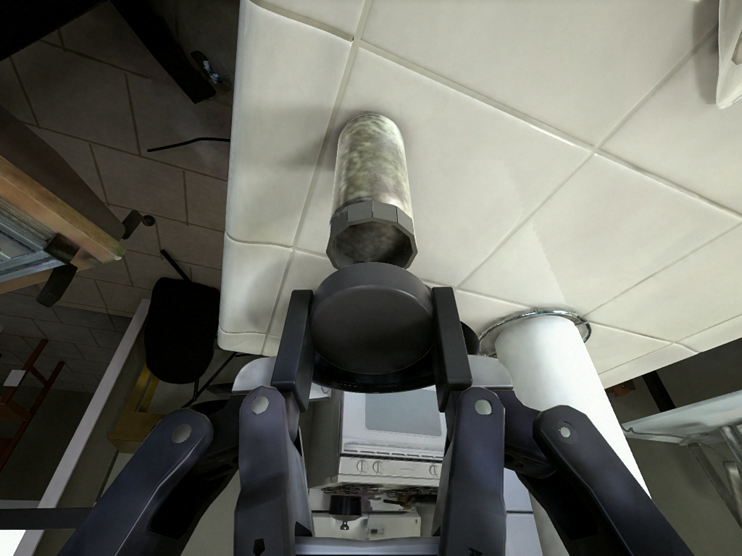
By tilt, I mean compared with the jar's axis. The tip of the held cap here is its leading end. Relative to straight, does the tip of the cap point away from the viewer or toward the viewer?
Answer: away

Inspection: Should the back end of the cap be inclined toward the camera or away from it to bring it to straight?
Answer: The back end should be inclined 14° away from the camera.

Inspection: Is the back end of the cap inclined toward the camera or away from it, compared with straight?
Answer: The back end is inclined 14° toward the camera.
